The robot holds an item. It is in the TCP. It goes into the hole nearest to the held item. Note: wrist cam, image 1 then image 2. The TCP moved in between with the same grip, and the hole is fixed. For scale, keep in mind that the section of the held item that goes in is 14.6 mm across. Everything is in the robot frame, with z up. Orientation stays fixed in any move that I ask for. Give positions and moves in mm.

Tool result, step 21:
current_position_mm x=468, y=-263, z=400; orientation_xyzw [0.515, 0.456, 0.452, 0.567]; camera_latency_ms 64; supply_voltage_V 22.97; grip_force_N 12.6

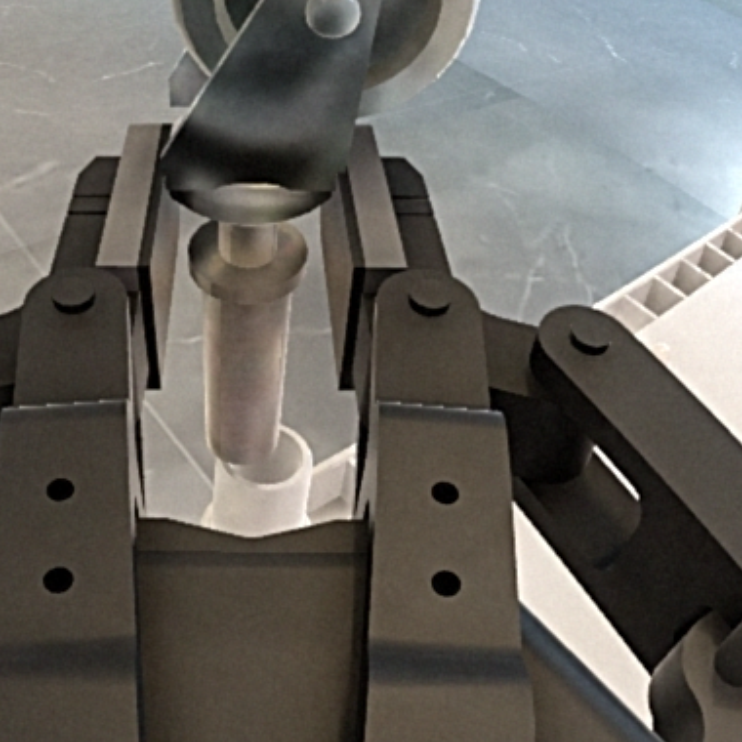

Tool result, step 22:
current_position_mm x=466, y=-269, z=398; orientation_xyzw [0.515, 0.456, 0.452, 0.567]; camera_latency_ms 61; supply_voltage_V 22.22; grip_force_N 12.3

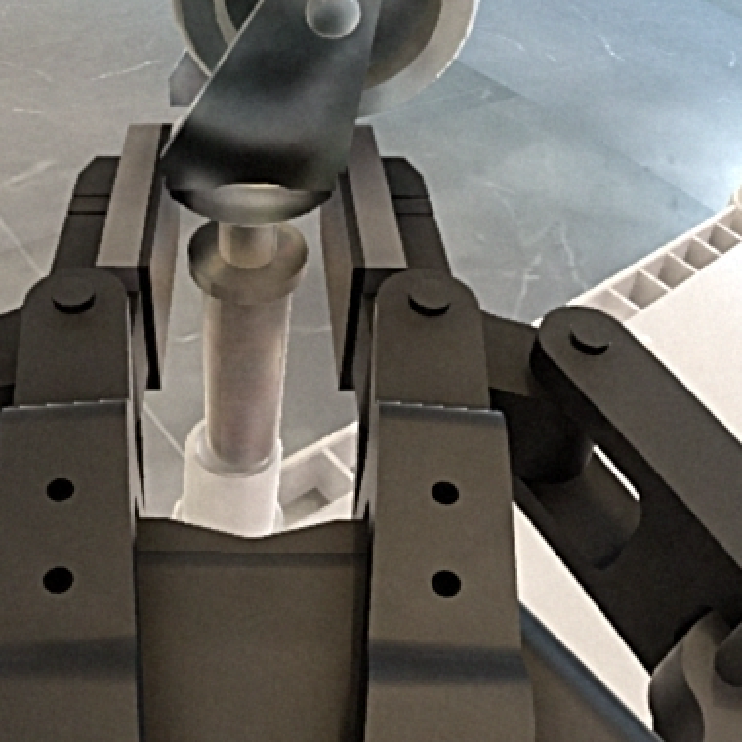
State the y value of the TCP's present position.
-269
